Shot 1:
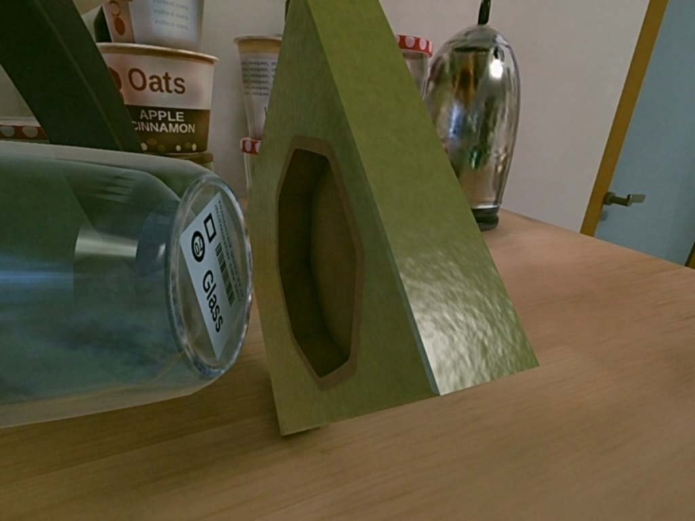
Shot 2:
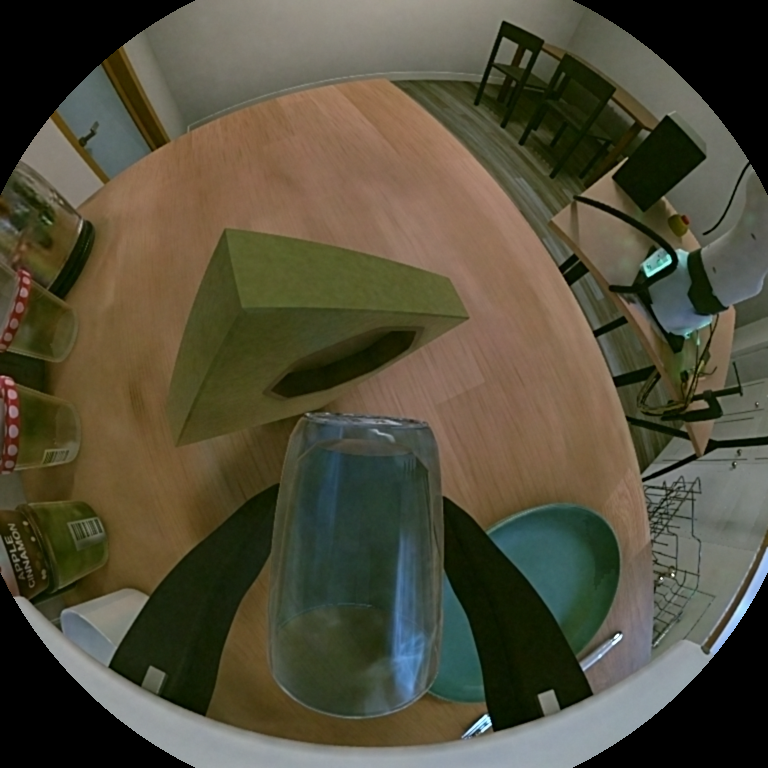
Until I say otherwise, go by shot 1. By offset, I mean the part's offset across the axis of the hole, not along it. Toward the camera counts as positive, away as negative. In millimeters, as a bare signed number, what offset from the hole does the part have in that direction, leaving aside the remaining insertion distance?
-0.6
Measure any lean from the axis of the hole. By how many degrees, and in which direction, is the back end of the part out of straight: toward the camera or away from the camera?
27°, away from the camera
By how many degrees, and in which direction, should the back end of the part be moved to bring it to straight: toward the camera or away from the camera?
27°, toward the camera
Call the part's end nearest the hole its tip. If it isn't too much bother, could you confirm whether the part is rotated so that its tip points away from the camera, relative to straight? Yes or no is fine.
No
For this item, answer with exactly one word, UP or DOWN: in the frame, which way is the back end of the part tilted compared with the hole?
UP
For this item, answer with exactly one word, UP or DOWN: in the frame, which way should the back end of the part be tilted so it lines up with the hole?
DOWN
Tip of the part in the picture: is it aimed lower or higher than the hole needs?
lower
